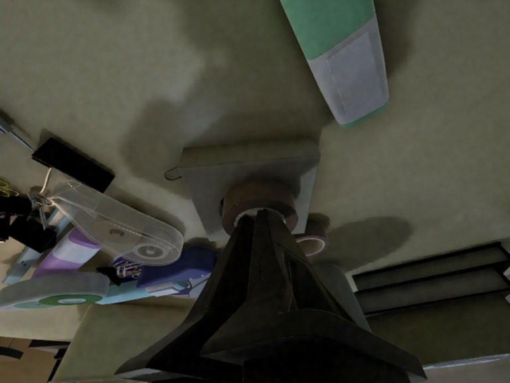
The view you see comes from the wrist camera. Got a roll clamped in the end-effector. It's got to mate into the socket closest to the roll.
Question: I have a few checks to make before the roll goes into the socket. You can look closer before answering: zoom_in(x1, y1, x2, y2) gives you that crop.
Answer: zoom_in(200, 130, 350, 280)
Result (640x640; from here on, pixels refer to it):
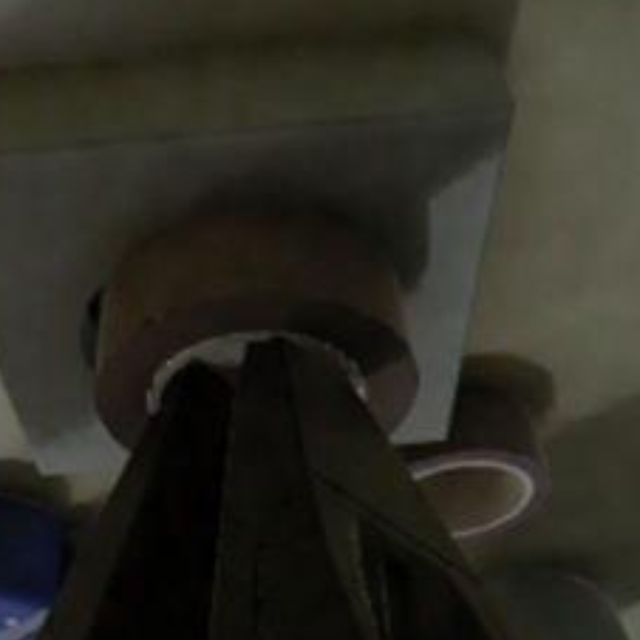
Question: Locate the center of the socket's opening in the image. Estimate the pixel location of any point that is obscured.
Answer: [227, 340]
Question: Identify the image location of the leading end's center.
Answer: [251, 312]
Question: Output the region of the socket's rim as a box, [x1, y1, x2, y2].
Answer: [80, 236, 372, 422]
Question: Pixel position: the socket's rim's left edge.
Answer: [81, 352]
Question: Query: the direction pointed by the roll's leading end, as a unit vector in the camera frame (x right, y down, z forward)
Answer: [-0.04, -0.72, 0.69]
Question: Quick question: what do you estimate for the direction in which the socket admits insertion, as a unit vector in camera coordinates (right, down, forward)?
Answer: [-0.06, -0.72, 0.69]
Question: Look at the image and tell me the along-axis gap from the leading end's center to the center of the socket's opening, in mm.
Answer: 1.3 mm
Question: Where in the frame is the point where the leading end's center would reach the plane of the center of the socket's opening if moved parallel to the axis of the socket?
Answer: [250, 305]
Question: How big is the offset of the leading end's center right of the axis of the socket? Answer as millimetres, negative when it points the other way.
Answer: +3.7
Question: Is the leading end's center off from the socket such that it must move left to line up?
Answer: Yes
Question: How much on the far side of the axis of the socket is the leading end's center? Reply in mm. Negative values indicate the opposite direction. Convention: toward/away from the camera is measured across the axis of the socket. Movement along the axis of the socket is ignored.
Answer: -7.2
